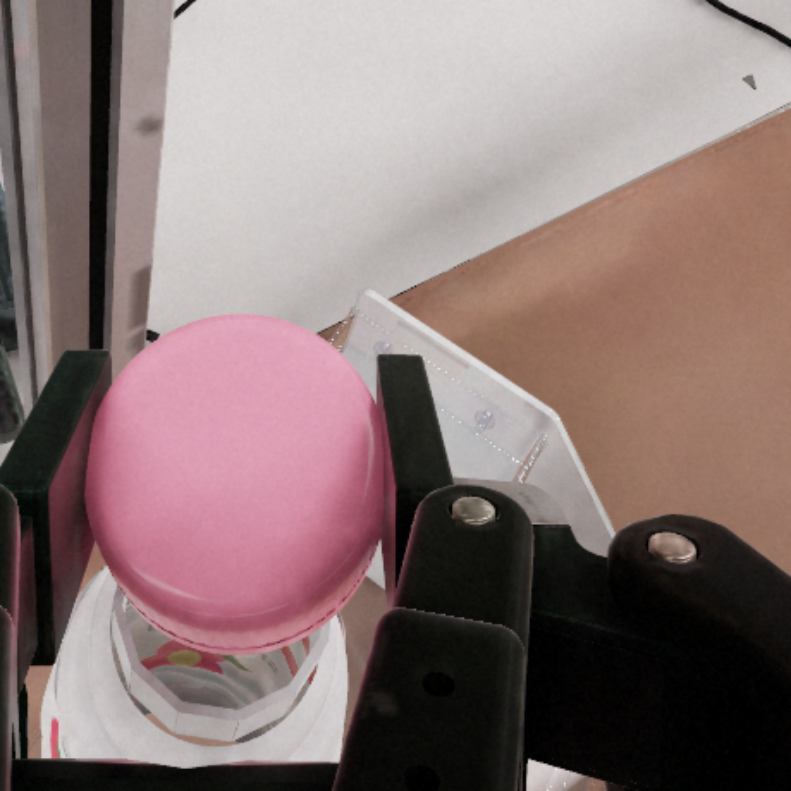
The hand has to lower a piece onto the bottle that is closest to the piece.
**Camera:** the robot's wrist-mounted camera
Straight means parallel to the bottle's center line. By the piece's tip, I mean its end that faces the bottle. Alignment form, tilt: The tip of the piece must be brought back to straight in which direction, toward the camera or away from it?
The tip must be brought back 7° toward the camera.

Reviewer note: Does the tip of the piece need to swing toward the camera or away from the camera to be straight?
The tip needs to swing 7° toward the camera.

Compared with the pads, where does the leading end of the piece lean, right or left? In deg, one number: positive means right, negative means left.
0

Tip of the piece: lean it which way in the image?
Left

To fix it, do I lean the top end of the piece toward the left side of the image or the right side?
Right side

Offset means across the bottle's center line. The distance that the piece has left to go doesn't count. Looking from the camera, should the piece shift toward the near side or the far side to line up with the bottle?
Near side

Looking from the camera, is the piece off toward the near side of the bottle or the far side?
Far side

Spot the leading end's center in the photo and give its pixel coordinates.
(241, 490)

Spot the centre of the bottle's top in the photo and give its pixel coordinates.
(225, 592)

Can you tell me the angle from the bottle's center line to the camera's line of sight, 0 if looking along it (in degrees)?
17°

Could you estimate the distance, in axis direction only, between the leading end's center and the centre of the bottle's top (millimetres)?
29 mm
